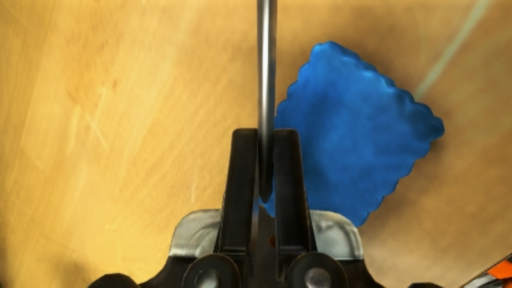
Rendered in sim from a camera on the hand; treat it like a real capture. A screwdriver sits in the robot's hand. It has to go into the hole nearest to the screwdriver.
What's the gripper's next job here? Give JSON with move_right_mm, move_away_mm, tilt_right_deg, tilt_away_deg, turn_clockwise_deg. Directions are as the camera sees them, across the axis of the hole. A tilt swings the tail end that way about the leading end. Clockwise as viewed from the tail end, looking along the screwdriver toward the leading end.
{"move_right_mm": 4.7, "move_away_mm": 4.4, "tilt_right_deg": 2, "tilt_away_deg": -6, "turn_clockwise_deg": 0}

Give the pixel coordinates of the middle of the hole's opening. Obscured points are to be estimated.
(277, 241)

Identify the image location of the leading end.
(265, 202)

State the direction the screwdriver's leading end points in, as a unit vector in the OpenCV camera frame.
[0.03, 0.85, 0.53]

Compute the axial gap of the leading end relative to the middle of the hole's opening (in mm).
27.4 mm

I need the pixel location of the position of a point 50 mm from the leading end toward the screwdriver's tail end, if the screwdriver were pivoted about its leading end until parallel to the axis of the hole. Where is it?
(267, 51)

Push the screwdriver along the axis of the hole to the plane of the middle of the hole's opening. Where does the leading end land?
(264, 250)
